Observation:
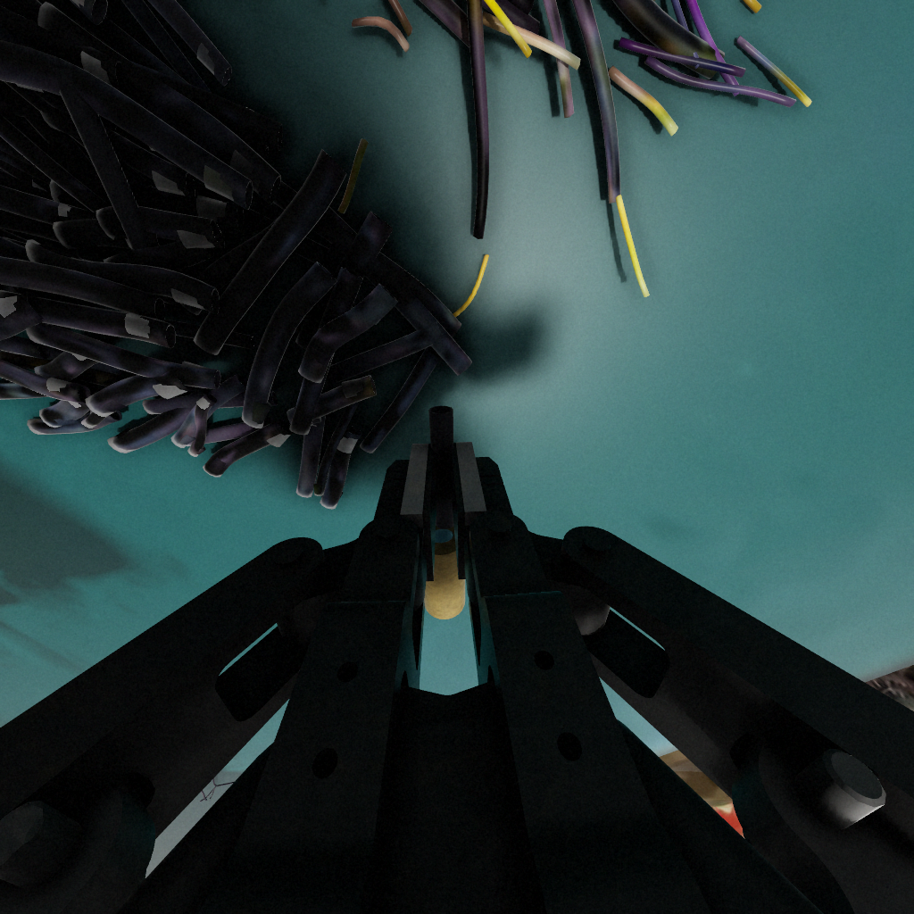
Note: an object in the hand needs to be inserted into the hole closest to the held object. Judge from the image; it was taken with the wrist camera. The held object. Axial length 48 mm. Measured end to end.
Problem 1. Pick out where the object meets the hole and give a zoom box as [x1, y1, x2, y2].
[390, 440, 530, 580]
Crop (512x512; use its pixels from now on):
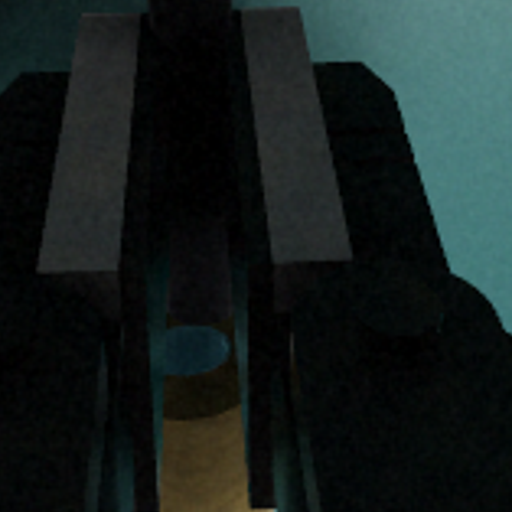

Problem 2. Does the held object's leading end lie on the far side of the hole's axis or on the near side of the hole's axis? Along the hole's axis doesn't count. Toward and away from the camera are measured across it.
near side

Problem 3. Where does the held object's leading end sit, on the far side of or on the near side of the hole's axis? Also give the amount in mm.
near side, 2.2 mm

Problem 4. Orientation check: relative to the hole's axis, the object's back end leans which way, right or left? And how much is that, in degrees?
0°

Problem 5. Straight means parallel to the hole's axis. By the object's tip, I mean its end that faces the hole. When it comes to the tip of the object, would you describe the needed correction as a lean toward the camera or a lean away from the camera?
Toward

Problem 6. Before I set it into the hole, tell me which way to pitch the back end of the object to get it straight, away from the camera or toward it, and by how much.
Away from the camera by 3°

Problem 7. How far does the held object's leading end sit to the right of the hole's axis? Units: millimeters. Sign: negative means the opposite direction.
1.6
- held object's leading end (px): (200, 308)
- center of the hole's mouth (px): (186, 350)
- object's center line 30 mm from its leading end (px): (192, 73)
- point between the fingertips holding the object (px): (194, 145)
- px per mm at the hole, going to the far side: 7.3
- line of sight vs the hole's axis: 42°
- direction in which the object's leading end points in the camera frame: [0.00, 0.78, 0.62]
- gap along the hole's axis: 8.4 mm
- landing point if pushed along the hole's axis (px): (203, 365)
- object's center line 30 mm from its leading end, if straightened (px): (189, 61)
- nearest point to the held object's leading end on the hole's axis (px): (183, 293)
